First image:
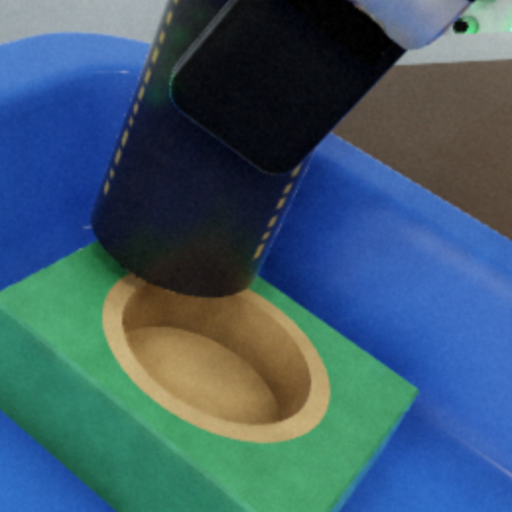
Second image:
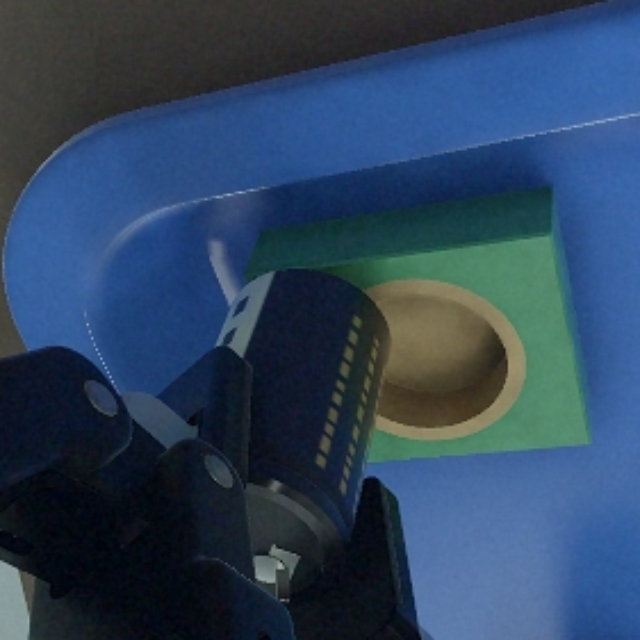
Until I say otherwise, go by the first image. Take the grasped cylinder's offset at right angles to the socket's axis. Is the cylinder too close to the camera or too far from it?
Too far
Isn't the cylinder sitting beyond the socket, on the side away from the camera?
Yes
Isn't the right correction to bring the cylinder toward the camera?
Yes
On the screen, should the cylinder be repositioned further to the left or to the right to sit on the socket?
It should be repositioned further to the right.
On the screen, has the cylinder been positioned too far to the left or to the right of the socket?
It has been positioned too far to the left.
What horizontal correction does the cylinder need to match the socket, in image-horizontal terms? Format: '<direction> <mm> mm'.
right 13.6 mm
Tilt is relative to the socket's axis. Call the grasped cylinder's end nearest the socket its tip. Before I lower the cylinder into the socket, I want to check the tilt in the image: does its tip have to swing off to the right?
No
